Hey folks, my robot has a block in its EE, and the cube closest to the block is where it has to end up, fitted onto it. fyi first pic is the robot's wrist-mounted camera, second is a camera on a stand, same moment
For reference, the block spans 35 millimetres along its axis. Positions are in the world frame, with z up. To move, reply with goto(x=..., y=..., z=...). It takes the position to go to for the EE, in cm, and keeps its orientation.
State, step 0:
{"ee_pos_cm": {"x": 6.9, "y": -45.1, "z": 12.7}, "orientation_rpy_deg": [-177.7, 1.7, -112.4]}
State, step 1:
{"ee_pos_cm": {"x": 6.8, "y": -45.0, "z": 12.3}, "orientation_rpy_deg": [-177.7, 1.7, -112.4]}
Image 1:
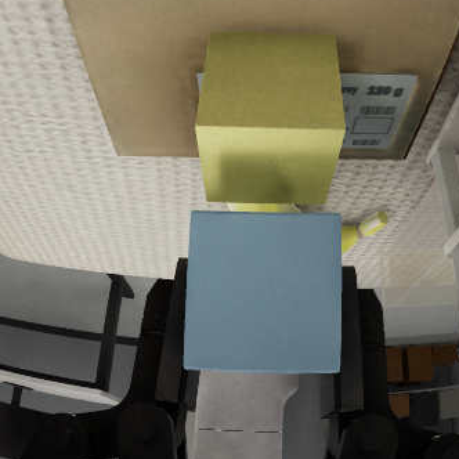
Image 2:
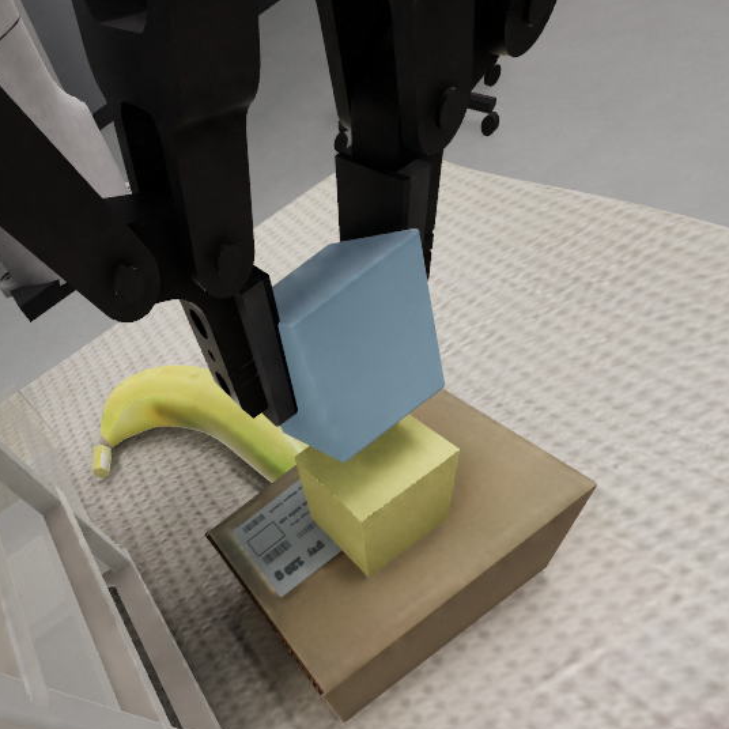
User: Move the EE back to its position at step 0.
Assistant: goto(x=6.9, y=-45.1, z=12.7)
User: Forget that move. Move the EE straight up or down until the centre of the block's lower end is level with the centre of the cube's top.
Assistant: goto(x=6.8, y=-45.0, z=11.1)
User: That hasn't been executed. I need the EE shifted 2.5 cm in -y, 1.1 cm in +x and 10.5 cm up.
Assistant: goto(x=7.9, y=-47.5, z=22.8)
